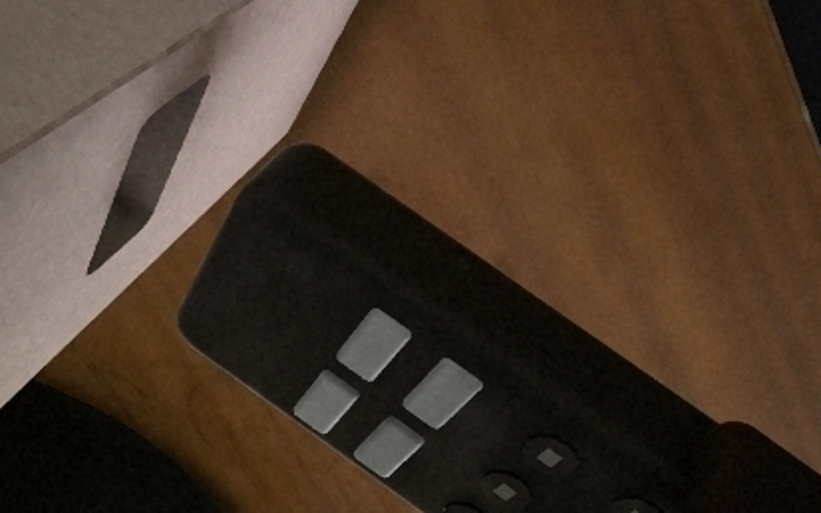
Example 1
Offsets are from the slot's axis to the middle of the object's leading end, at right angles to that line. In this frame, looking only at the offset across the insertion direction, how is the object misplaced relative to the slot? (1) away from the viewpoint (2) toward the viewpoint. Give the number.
2
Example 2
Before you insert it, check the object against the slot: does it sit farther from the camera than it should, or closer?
Closer
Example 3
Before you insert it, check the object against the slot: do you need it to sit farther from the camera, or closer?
Farther
